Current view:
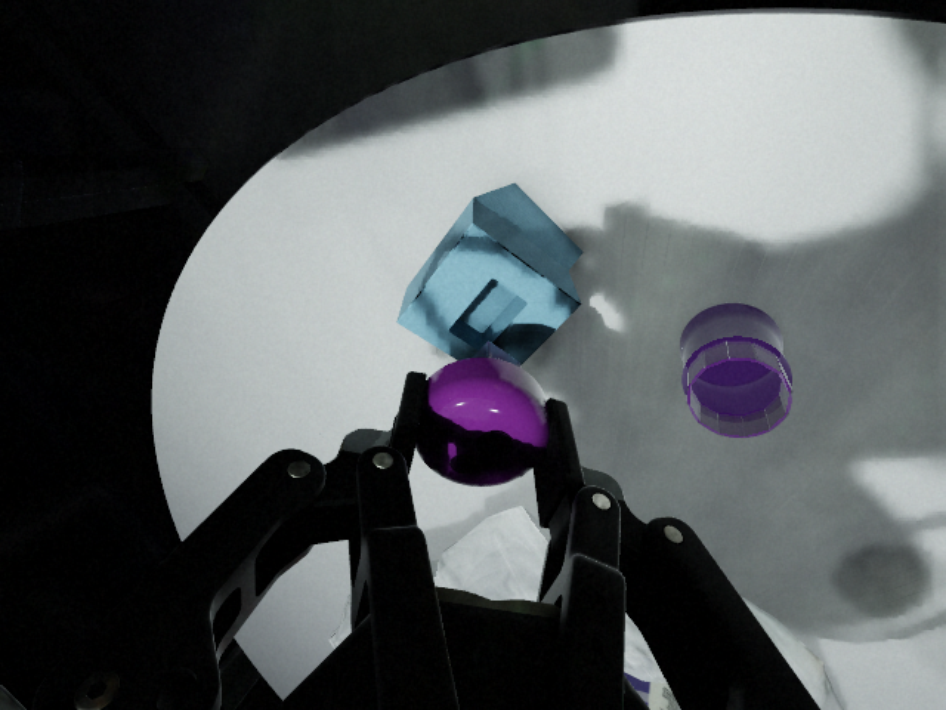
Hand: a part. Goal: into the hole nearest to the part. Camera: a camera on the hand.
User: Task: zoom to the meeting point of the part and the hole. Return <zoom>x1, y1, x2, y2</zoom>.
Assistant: <zoom>420, 210, 670, 460</zoom>
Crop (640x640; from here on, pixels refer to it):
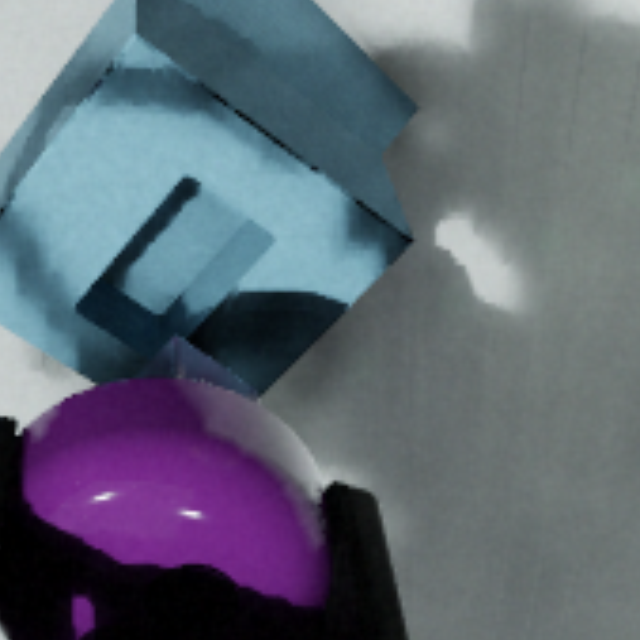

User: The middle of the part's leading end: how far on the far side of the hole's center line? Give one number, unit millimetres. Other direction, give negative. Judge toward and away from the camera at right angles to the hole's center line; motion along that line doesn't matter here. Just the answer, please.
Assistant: 10.1
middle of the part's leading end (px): (157, 421)

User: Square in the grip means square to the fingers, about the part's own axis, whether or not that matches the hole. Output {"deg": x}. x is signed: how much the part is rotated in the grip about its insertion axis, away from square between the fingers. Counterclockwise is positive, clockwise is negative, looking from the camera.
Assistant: {"deg": -24.1}

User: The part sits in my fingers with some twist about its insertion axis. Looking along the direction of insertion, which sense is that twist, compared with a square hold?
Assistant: Clockwise
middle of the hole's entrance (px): (172, 274)
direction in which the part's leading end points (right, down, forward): [0.02, -0.56, 0.83]
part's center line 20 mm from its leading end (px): (157, 509)
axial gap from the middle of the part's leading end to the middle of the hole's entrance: 26.4 mm
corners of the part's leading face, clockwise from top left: (176, 330), (260, 389), (140, 503), (57, 452)

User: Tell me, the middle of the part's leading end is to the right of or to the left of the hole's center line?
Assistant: left

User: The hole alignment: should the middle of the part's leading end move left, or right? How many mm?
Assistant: 2.8 mm right
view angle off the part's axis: 36.4 deg
